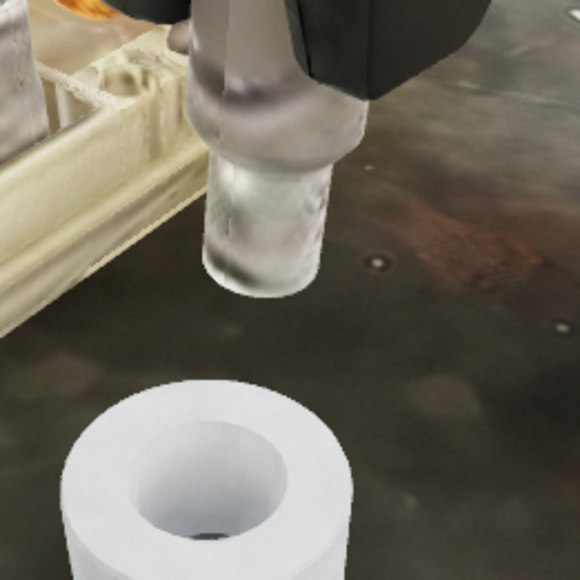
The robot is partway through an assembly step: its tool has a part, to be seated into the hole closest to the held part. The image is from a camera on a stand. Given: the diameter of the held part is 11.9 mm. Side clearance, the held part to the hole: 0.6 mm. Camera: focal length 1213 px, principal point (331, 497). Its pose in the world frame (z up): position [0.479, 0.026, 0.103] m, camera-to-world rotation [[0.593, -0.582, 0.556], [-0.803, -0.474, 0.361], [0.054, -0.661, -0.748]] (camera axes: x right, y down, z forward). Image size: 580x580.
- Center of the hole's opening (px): (207, 477)
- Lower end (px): (259, 267)
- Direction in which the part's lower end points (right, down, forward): [-0.13, 0.73, 0.67]

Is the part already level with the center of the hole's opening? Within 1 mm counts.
No
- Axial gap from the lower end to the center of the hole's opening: 18 mm
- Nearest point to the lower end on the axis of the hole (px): (201, 305)
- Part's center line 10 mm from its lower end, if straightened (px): (261, 147)
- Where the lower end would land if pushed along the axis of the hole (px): (257, 439)

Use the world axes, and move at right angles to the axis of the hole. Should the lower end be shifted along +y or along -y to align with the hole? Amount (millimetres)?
0 mm

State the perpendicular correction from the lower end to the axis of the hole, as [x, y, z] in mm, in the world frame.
[-6.0, 0.4, 0.0]

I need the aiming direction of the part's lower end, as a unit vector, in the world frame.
[-0.13, 0.00, -0.99]

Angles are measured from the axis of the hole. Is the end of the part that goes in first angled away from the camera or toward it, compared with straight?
toward

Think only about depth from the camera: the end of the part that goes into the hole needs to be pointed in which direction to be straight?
Away from the camera

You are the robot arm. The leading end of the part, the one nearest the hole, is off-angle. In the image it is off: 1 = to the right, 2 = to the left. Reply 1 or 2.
2

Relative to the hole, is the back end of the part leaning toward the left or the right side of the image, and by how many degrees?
Toward the right side, 5 degrees

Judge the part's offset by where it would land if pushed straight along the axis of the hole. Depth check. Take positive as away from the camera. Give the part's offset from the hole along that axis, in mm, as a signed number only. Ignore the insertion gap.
+4

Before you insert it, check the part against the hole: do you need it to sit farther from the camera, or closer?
Closer

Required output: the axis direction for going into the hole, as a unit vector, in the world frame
[0.00, 0.00, -1.00]

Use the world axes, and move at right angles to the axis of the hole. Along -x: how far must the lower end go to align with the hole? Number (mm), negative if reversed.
6
